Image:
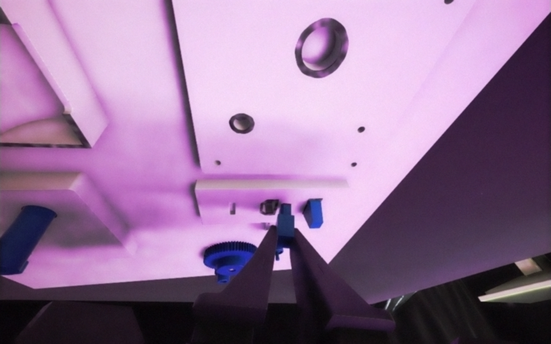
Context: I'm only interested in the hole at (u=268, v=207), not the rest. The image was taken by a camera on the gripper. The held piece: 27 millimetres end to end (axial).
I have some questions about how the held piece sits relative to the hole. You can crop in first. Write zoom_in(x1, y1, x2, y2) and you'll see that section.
zoom_in(250, 170, 350, 270)
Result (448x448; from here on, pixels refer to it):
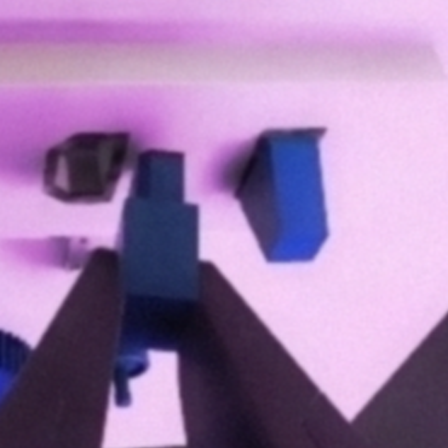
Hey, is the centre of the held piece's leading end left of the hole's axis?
no
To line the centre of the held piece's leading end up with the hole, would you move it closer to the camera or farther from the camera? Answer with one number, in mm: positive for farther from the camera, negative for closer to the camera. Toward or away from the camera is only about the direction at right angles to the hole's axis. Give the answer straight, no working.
4.1
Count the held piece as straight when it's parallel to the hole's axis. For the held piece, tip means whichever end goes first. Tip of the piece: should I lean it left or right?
Left.
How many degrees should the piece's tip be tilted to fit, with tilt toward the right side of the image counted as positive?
-10°
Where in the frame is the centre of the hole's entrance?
[83, 170]
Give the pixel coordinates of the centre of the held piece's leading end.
[155, 175]
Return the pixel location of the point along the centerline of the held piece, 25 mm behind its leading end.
[150, 313]
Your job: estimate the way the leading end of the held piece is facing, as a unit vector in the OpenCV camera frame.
[0.06, -0.76, 0.65]
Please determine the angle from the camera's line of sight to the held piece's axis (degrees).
59°
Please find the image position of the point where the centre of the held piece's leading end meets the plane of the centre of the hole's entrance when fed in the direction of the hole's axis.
[150, 147]
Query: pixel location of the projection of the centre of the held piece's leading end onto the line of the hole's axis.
[86, 197]
